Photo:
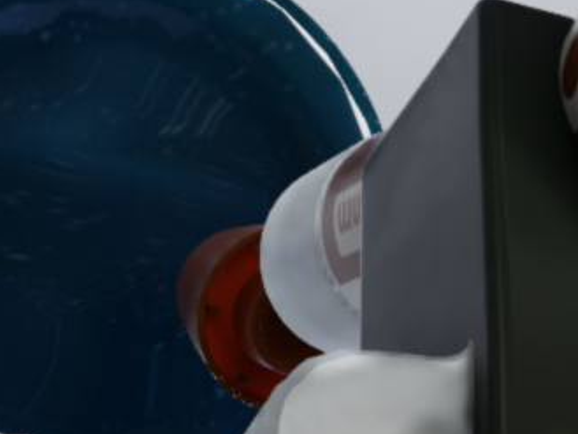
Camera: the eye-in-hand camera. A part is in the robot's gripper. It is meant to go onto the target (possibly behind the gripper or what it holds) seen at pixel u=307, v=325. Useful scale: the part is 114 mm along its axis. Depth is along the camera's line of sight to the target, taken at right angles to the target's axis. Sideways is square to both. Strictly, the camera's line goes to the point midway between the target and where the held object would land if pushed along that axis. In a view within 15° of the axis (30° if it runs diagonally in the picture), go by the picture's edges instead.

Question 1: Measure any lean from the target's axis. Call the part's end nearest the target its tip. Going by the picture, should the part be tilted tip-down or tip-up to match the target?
tip-up
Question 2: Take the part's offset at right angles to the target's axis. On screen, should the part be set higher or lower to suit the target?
lower
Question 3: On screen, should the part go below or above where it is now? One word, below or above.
below
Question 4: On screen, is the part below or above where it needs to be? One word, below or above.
above
